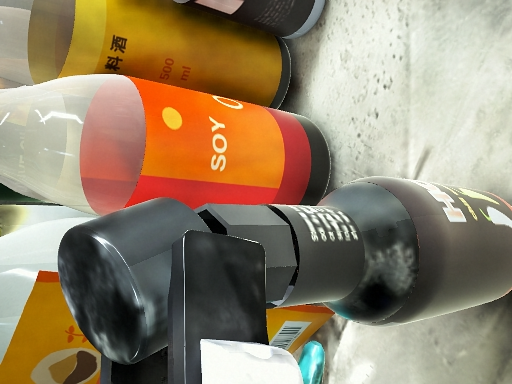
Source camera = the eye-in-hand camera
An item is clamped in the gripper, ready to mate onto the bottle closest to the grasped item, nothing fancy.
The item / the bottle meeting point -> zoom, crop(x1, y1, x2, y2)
crop(60, 170, 270, 380)
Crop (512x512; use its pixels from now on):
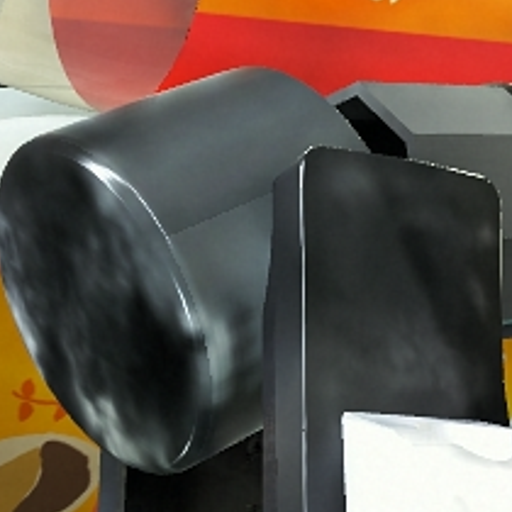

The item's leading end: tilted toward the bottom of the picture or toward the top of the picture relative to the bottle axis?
Up

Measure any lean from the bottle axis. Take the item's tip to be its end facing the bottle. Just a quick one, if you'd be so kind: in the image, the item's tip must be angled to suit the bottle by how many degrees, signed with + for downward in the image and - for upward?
+18.3°
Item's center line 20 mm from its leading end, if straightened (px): [112, 227]

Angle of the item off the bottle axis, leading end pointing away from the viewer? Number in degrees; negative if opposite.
3.6
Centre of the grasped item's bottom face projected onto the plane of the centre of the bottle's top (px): [344, 217]

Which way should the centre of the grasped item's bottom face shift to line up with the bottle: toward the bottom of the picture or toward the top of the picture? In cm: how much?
0.0 cm
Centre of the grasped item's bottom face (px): [293, 219]
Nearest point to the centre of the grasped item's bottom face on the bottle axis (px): [295, 217]
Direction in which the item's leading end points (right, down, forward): [0.66, -0.26, 0.71]
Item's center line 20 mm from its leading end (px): [129, 295]
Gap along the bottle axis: 0.6 cm
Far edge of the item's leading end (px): [202, 226]
